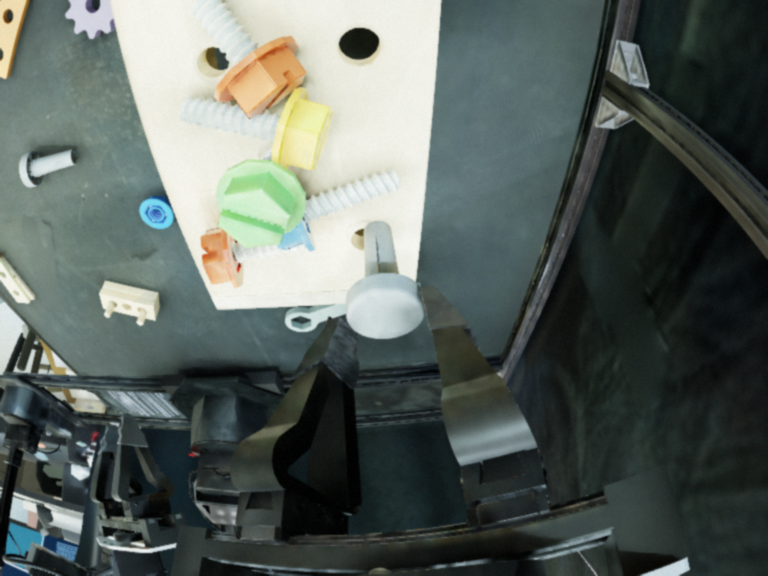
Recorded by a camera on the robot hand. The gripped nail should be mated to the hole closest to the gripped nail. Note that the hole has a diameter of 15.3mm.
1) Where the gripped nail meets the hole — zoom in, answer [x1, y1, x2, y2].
[330, 180, 460, 310]
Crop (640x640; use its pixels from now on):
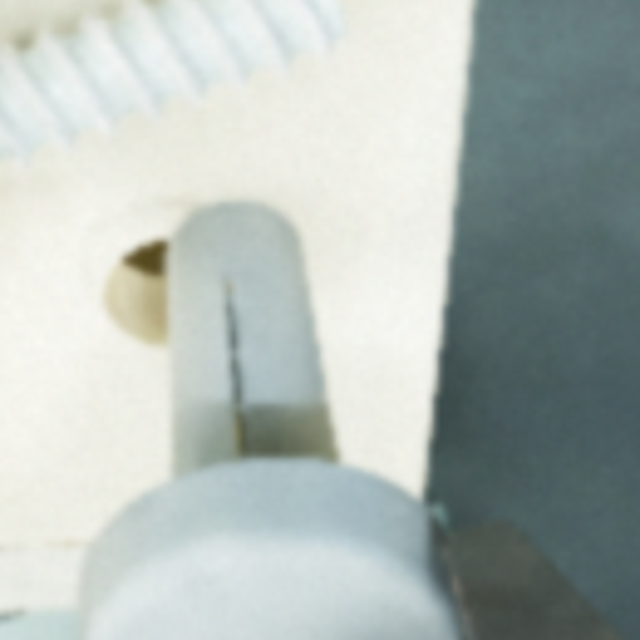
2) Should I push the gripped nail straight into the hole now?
Not yet. Shift the gripped nail 6.3 mm to the left and 5.7 mm away from the viewer. Then slide it straight in.
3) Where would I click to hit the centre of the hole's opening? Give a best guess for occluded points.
[177, 294]
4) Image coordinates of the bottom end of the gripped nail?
[234, 251]
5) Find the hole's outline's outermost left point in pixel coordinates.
[104, 300]
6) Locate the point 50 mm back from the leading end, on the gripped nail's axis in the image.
[271, 631]
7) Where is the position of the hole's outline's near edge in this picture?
[171, 237]
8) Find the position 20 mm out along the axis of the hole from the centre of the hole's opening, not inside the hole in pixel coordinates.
[187, 430]
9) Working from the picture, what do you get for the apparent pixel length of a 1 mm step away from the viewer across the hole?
7.1
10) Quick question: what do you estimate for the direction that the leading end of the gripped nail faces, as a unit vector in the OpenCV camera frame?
[-0.07, -0.74, 0.67]
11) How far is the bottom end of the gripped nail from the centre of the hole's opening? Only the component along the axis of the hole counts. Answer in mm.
0.7 mm
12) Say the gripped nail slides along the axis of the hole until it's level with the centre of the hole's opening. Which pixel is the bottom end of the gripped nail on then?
[234, 247]
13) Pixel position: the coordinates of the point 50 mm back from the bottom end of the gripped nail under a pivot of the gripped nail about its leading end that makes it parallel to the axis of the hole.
[275, 636]
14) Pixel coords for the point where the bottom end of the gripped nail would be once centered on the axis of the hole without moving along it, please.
[177, 298]
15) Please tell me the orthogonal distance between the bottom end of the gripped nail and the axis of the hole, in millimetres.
8.5 mm
